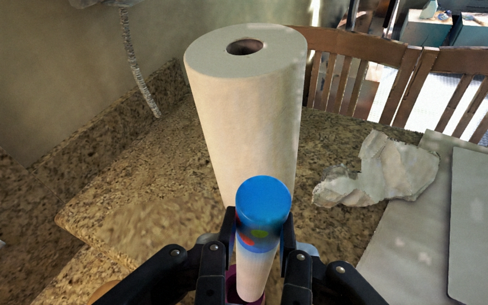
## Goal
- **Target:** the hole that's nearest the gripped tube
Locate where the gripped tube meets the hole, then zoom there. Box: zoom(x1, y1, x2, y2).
zoom(200, 205, 300, 305)
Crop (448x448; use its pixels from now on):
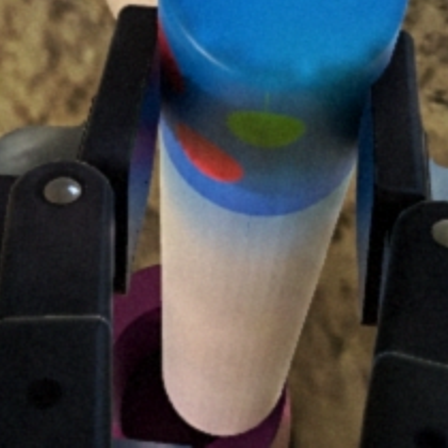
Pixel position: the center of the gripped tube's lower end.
(223, 367)
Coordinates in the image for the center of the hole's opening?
(174, 376)
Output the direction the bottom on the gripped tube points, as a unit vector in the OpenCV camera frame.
[0.00, 0.65, 0.76]
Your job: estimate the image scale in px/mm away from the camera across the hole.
3.7
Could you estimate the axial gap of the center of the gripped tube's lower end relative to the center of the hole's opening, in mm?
8
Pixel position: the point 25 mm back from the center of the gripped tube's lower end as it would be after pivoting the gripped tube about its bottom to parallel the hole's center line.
(217, 339)
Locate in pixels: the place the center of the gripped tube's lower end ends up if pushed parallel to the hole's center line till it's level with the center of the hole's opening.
(225, 375)
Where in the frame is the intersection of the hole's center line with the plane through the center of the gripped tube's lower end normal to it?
(171, 368)
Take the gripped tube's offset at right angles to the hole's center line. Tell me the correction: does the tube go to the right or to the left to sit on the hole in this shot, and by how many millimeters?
To the left, 14 millimeters
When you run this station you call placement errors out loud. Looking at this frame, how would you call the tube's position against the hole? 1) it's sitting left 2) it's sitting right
2
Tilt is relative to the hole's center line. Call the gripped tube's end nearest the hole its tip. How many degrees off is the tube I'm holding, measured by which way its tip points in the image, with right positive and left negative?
-4°
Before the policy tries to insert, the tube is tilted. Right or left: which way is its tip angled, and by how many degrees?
Left, 4 degrees
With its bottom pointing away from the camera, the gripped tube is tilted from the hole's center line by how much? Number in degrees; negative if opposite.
4
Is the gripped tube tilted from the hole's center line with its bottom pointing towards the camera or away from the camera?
Away
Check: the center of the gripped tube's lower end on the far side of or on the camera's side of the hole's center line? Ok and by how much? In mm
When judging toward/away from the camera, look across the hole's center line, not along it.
4 mm to the camera's side
